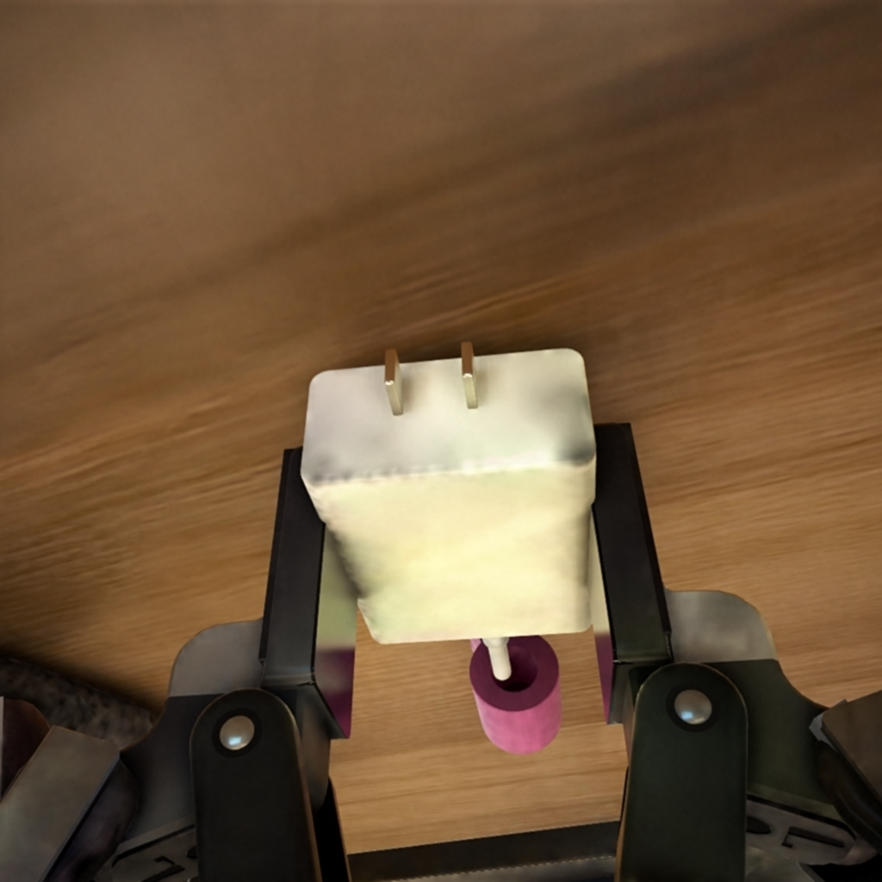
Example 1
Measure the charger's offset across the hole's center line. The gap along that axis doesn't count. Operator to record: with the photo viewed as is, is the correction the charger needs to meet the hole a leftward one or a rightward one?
Rightward
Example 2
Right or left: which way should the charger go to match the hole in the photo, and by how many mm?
Right, 2.5 mm
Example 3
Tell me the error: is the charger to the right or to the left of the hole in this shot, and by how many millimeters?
To the left, 2.5 millimeters
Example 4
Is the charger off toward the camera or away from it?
toward
